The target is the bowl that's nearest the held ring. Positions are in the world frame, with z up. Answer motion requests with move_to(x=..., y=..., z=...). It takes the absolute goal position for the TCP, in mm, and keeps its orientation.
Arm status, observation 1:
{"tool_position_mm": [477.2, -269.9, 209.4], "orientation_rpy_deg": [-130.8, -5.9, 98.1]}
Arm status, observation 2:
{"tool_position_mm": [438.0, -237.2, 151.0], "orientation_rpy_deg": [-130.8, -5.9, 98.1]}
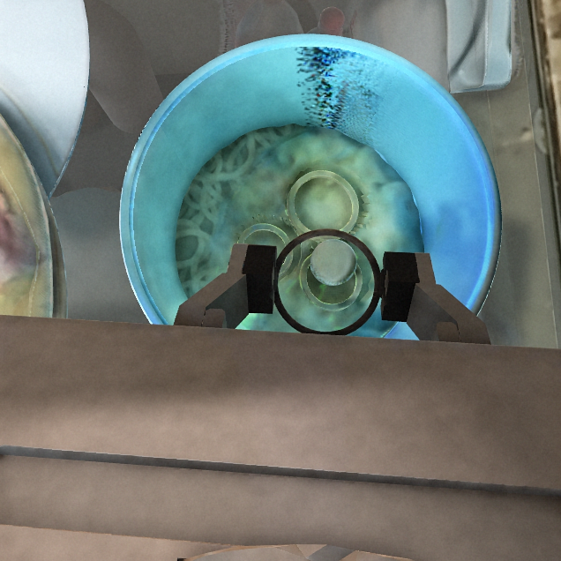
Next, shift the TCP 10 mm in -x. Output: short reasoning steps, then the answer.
Now at [438.0, -237.2, 151.0]
Move by [-10.0, 0.0, 0.0]
x: 438.0 - 10.0 = 428.0
y: -237.2 + 0.0 = -237.2
z: 151.0 + 0.0 = 151.0
Answer: move_to(x=428.0, y=-237.2, z=151.0)
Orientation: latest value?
[-130.8, -5.9, 98.1]
